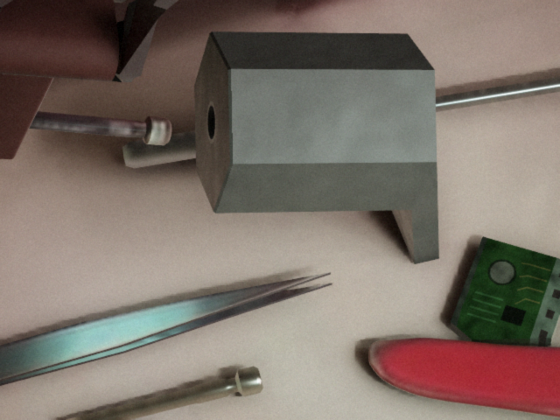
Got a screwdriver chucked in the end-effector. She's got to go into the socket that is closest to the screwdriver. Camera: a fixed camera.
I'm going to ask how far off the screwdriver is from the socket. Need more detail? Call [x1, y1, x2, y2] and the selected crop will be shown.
[40, 0, 270, 230]
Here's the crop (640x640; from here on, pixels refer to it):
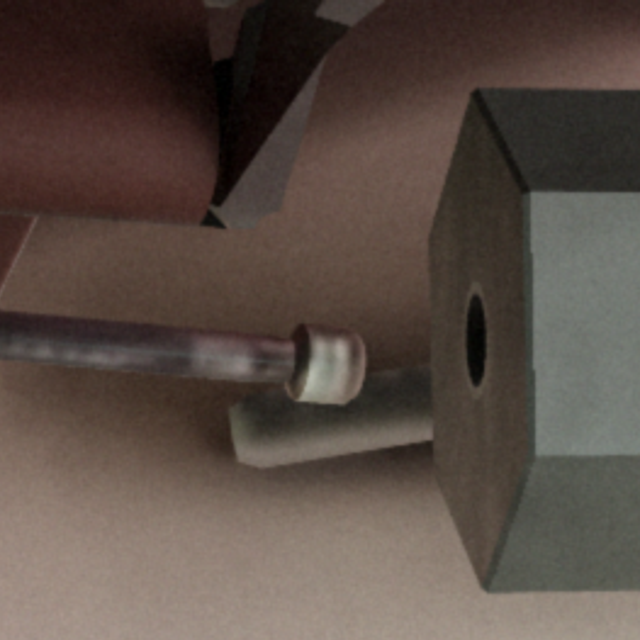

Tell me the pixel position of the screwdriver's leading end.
(355, 366)

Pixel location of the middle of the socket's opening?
(475, 340)

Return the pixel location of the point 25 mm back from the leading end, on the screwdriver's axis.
(60, 340)

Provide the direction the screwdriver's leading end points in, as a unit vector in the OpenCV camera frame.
[0.92, 0.07, 0.39]

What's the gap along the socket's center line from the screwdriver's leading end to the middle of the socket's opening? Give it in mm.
10 mm

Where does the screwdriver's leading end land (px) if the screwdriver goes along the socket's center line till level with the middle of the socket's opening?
(480, 366)

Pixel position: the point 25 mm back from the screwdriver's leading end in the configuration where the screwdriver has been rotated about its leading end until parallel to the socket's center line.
(50, 368)

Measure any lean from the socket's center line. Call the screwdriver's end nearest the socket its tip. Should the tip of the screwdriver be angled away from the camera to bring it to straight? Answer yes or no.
no

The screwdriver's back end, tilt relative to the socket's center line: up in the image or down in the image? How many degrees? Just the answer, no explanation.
up, 5°

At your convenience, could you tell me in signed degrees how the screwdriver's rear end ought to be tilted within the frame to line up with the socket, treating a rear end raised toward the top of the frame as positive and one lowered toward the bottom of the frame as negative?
-5°

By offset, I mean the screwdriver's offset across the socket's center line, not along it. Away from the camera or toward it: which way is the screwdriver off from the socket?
toward
